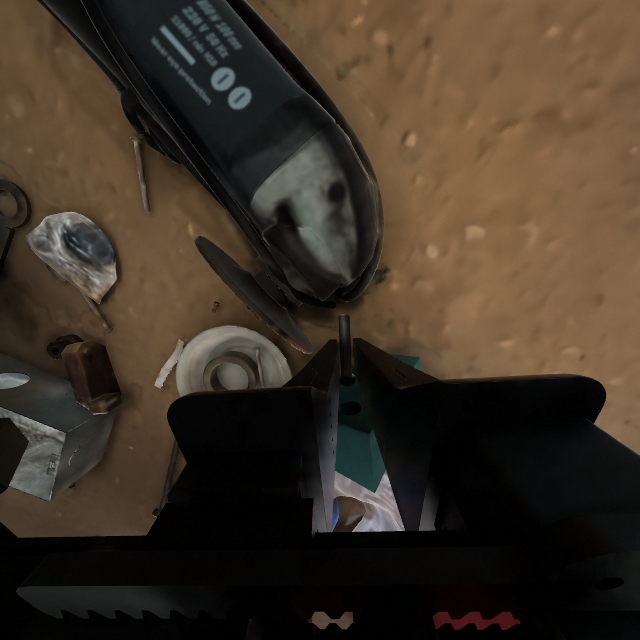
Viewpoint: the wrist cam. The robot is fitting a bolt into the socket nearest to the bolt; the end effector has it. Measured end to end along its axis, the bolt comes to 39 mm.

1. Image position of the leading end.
x=346, y=383
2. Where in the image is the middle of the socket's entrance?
x=349, y=408
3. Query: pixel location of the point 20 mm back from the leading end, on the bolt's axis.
x=345, y=349
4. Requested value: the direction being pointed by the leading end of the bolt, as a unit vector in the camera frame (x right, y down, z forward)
[0.06, 0.98, 0.20]
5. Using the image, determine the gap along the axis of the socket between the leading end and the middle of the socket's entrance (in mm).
15
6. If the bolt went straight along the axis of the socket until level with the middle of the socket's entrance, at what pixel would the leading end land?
x=349, y=407
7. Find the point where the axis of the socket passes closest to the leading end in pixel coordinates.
x=347, y=384
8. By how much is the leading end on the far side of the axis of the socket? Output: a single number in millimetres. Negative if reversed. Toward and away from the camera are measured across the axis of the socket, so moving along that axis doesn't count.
0
